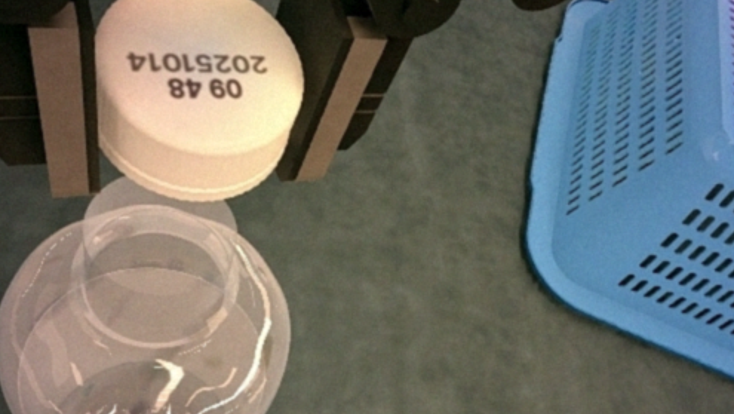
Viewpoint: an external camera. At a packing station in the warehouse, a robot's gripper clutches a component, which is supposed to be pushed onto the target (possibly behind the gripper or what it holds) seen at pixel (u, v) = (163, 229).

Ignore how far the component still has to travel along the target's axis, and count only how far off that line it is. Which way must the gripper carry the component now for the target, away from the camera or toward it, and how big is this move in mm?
Toward the camera, 11 mm.

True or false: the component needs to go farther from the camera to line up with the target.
False

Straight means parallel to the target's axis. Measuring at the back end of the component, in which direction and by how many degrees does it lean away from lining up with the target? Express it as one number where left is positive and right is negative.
-3°

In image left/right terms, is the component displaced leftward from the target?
No

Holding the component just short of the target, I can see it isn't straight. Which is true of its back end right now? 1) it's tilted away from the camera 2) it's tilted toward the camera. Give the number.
2

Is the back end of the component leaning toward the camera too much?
Yes
